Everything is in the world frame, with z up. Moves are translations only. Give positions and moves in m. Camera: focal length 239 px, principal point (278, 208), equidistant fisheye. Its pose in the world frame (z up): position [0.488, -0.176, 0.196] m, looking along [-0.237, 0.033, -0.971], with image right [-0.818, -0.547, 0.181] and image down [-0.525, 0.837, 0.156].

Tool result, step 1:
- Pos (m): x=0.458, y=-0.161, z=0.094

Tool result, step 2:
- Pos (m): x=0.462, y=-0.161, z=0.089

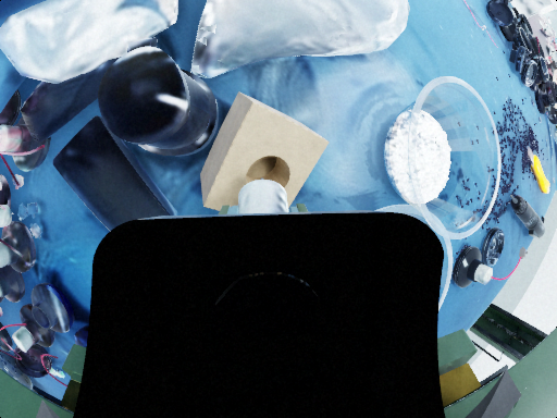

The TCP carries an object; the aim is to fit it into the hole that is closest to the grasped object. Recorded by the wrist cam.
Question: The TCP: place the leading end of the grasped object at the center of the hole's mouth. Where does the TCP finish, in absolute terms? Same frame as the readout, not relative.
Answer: x=0.459, y=-0.164, z=0.087

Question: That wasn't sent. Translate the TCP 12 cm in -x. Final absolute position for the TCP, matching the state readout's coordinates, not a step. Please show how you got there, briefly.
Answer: Now at x=0.462, y=-0.161, z=0.089
Move by x=-0.120, y=0.000, z=0.000
x: 0.462 - 0.120 = 0.342
y: -0.161 + 0.000 = -0.161
z: 0.089 + 0.000 = 0.089
Answer: x=0.342, y=-0.161, z=0.089

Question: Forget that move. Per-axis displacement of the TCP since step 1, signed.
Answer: x=0.004, y=0.000, z=-0.005
